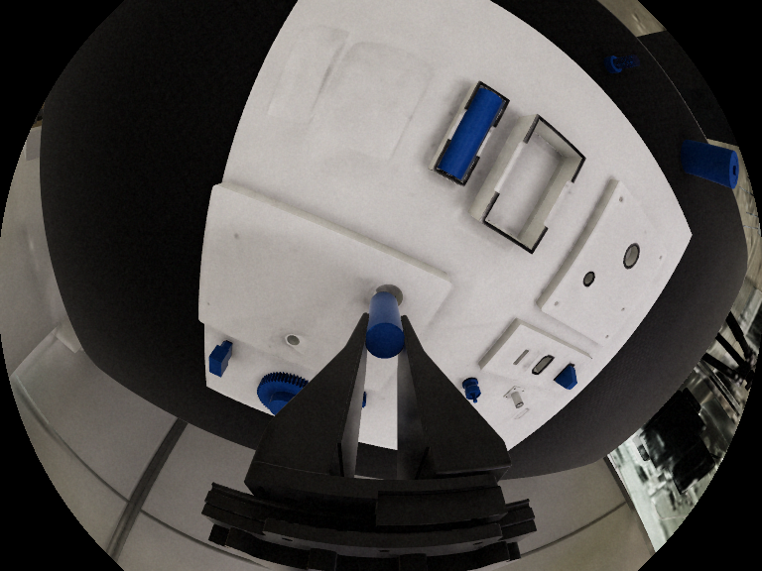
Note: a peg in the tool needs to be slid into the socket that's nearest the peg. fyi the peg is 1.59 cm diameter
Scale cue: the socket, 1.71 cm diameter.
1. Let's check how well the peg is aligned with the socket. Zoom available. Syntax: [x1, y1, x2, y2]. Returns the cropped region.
[300, 250, 470, 420]
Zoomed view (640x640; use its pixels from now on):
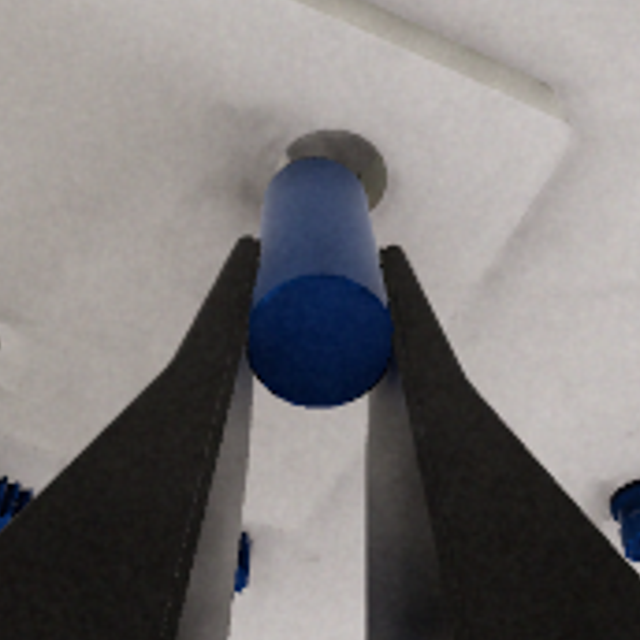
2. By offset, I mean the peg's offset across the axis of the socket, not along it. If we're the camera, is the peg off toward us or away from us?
away from us
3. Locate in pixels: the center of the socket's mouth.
(331, 179)
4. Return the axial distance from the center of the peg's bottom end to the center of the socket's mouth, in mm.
4.2
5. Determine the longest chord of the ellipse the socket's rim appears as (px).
111
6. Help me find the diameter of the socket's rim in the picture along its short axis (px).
95
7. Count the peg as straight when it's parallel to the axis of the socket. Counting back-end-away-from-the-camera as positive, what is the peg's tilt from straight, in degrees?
-15 degrees
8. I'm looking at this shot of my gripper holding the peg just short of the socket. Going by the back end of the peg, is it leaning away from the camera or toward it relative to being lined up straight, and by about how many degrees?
Toward the camera, 15°
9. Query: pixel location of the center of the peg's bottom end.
(314, 206)
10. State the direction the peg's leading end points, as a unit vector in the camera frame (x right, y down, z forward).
[0.00, -0.23, 0.97]
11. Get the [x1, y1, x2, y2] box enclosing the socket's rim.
[275, 130, 386, 225]
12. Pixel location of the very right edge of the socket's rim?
(387, 179)
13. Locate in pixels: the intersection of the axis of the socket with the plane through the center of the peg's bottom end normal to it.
(331, 193)
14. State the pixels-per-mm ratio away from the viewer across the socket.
5.5
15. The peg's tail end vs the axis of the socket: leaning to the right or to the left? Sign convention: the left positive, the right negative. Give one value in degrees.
-1
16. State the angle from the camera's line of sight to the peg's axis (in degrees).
17
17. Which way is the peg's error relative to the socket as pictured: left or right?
Left
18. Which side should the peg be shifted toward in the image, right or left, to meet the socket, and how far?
Right, 2.5 mm
